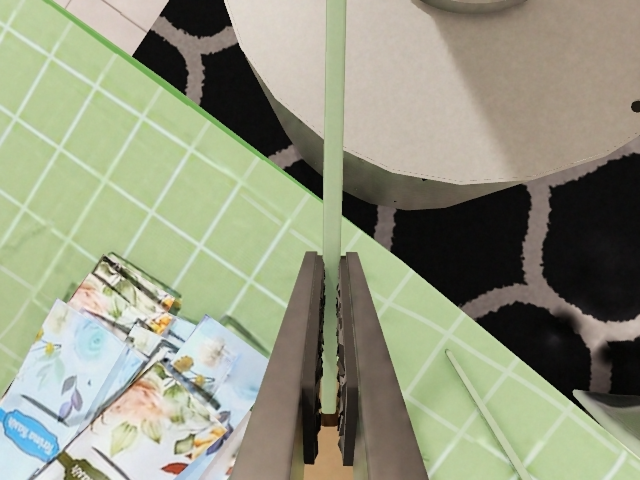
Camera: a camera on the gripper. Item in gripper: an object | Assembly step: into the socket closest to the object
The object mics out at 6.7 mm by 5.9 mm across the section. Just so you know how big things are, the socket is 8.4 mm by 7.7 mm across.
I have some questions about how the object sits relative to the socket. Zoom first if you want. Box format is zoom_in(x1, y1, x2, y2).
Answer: zoom_in(280, 360, 380, 460)
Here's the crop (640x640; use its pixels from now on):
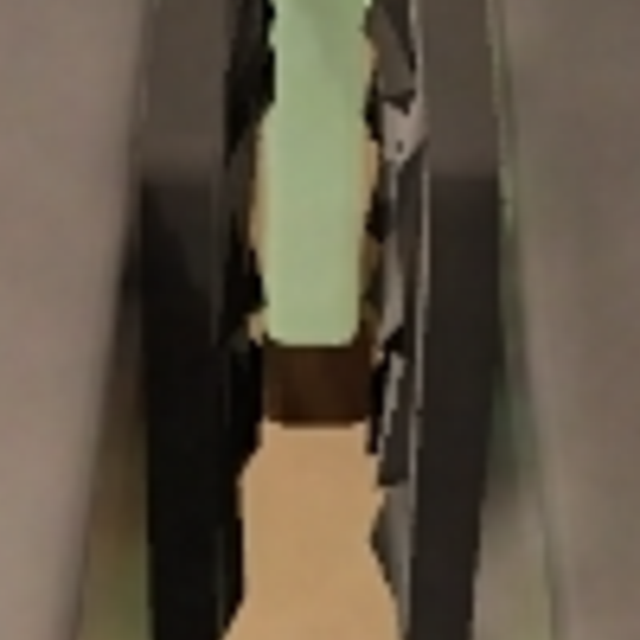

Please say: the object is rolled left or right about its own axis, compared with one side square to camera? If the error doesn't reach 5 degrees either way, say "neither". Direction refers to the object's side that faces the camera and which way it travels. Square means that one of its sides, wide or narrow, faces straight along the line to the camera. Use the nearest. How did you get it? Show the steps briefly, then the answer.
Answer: Across its leading end, its midline runs from [264, 309] to [357, 313]
Square to the camera, that would run from [264, 309] to [357, 313]
So it's rolled about 0°
Answer: neither

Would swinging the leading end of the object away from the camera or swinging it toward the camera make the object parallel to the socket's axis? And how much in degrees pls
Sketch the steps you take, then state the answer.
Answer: If it were straight, the object would be seen about 30° from end-on
It's seen about 32° from end-on
Its rear end leans 32 - 30 = 2° away from the camera, so its leading end points toward the camera
Answer: away, 2 degrees

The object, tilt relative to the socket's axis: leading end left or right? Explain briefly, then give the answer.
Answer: Leading end at [311, 311]
30 mm back along its center line: [316, 24]
If it were straight, that would be at [274, 40]
The difference has a component of 44.4 px right
At about 15.55 px/mm, that's 44.4 / 15.55 = 2.9 mm
Its rear end leans asin(2.9 / 30) = 6° that way, so its leading end points left
Answer: left
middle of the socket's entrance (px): [317, 369]
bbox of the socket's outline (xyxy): [257, 315, 376, 427]
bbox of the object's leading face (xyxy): [263, 269, 357, 354]
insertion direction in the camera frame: [0.09, 0.87, 0.48]
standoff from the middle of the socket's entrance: 2.7 mm
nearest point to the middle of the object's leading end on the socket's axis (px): [314, 348]
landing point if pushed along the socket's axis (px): [314, 332]
